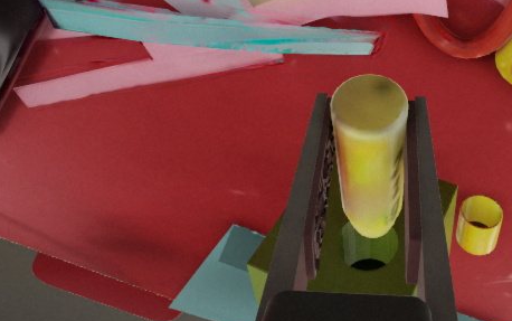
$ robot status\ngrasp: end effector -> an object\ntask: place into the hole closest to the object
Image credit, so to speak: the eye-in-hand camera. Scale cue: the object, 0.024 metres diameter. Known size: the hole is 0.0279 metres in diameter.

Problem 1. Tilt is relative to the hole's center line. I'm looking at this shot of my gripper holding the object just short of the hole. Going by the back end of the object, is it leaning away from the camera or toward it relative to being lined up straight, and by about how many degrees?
Toward the camera, 11.3°
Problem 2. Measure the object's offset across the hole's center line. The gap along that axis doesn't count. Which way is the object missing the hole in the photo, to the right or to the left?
It's missing it to the right.
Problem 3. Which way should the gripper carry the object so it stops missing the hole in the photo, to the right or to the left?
It should carry it to the left.
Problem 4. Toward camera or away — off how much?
4.5 mm toward the camera.
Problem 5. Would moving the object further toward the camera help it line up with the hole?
No
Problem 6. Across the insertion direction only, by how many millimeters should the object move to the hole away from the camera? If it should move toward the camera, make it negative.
+4.5 mm
